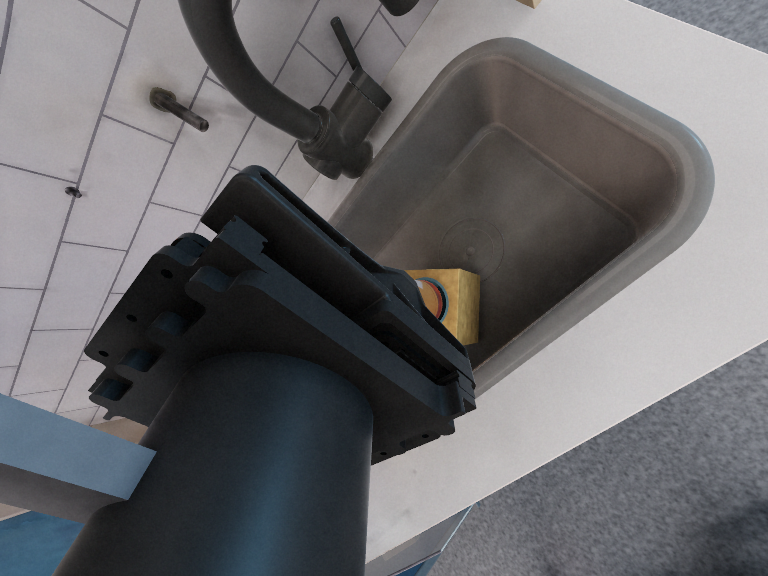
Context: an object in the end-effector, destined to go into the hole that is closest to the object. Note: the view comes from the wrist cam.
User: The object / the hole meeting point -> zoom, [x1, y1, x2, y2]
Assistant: [370, 230, 470, 330]
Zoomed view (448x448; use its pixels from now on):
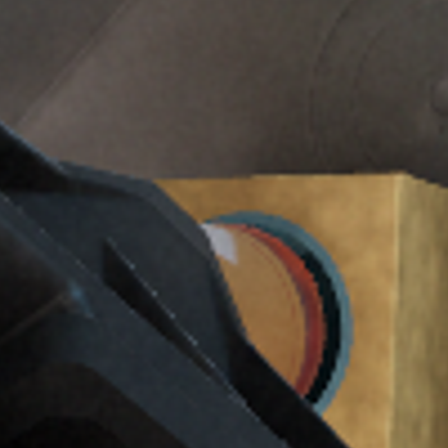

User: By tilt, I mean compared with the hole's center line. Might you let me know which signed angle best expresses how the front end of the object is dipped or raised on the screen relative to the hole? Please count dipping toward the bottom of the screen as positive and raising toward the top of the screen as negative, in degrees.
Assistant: -5°

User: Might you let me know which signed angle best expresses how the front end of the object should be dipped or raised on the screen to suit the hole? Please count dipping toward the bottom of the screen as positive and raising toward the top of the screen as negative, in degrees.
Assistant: +5°

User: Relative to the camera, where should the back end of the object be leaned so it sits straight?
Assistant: Away from the camera
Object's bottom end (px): (228, 329)
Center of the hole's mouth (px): (240, 330)
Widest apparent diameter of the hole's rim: 217 px
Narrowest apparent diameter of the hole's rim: 192 px
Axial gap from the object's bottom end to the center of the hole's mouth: 4.5 mm
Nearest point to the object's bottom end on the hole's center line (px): (227, 329)
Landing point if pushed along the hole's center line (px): (241, 330)
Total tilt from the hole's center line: 7°
